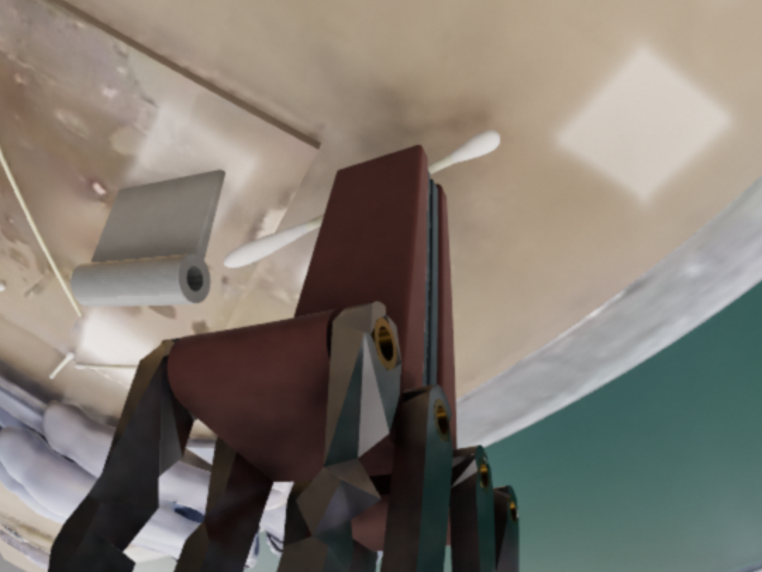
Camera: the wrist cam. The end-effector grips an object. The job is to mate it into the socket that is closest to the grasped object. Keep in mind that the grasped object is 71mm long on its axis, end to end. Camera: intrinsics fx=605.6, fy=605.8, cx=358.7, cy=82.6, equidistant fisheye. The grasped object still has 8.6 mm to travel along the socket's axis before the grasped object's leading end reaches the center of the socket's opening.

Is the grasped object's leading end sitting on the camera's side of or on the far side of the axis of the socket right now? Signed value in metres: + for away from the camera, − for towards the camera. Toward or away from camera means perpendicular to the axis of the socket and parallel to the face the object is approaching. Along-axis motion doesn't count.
0.0014

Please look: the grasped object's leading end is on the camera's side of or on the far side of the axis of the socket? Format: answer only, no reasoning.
far side

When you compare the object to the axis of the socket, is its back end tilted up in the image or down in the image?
up

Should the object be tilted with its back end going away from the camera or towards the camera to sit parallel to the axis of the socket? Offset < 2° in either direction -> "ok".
towards

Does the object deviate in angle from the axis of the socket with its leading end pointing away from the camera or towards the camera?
towards

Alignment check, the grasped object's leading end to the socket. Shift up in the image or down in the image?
down

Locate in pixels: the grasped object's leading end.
x=224, y=263

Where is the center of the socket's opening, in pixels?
x=195, y=278

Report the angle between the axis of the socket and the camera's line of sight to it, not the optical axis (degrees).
50°

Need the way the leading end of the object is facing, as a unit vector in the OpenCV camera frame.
[-0.90, 0.44, 0.04]

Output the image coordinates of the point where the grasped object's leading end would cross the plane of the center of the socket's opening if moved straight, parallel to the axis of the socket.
x=197, y=266

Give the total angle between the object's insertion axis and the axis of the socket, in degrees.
22°
